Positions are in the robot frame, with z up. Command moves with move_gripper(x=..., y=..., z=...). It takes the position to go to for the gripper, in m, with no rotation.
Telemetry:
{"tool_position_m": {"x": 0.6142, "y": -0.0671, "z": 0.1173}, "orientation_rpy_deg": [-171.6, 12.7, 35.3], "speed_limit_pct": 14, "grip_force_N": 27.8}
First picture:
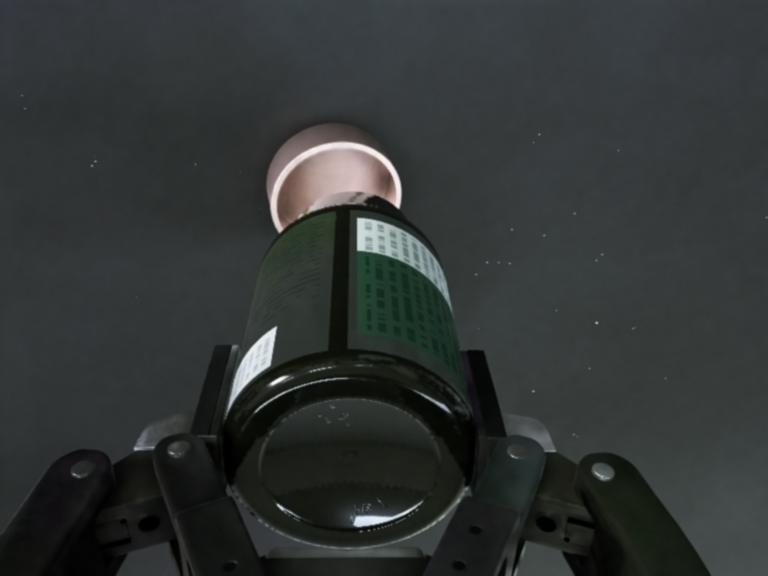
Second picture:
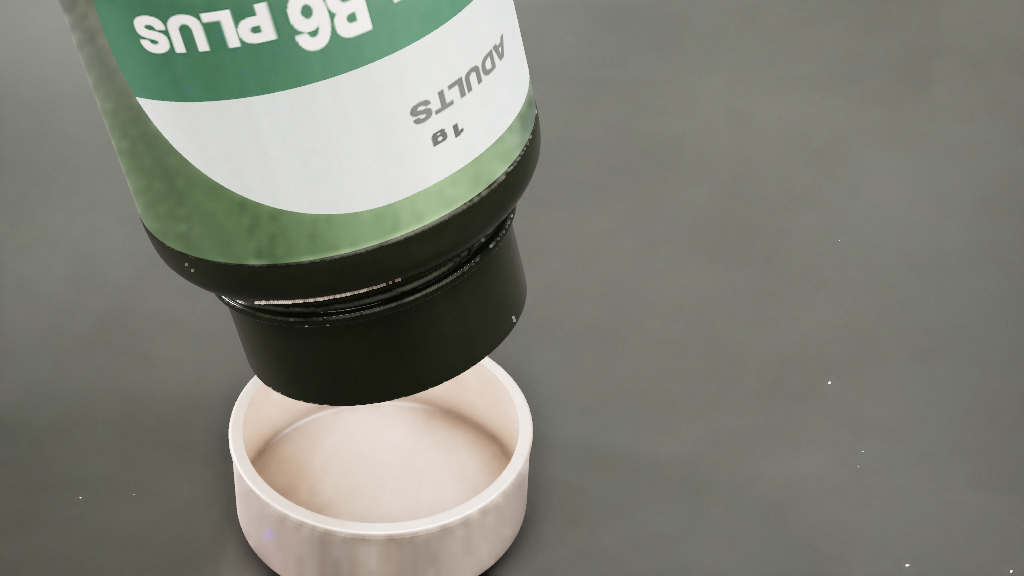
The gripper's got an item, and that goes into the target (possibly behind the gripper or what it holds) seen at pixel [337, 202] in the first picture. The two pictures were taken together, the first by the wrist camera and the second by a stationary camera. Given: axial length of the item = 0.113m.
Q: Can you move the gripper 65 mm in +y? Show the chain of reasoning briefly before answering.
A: Now at {"x": 0.6142, "y": -0.0671, "z": 0.1173}
Move by {"x": 0.0000, "y": 0.0650, "z": 0.0000}
x: 0.6142 + 0.0000 = 0.6142
y: -0.0671 + 0.0650 = -0.0021
z: 0.1173 + 0.0000 = 0.1173
So: move_gripper(x=0.6142, y=-0.0021, z=0.1173)

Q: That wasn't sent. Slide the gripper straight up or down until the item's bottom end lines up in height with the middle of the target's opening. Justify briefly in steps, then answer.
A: Now at {"x": 0.6142, "y": -0.0671, "z": 0.1173}
Move by {"x": 0.0000, "y": 0.0000, "z": -0.0279}
x: 0.6142 + 0.0000 = 0.6142
y: -0.0671 + 0.0000 = -0.0671
z: 0.1173 - 0.0279 = 0.0894
So: move_gripper(x=0.6142, y=-0.0671, z=0.0894)

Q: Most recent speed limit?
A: 14%
